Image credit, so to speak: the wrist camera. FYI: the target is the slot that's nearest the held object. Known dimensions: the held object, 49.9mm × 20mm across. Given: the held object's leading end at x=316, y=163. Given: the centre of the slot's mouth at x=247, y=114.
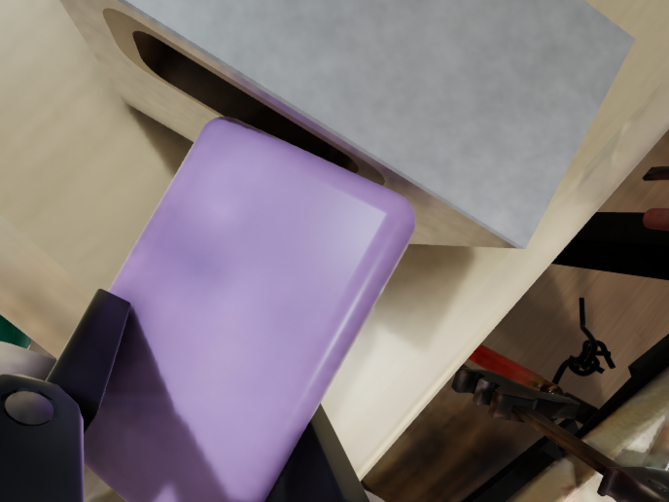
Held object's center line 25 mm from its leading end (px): x=258, y=263
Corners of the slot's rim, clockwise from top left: x=126, y=19, x=368, y=168, x=334, y=182, x=144, y=68
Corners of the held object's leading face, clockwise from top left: x=218, y=106, x=419, y=197, x=412, y=219, x=241, y=138
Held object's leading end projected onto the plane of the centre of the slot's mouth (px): x=320, y=154
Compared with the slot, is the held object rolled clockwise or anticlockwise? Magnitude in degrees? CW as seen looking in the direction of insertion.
Anticlockwise, 26°
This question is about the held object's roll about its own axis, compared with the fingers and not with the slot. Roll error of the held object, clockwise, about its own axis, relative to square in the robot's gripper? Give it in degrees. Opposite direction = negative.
-34
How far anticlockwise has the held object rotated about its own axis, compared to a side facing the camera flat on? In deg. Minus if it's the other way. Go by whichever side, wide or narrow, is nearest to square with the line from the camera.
18
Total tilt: 1°
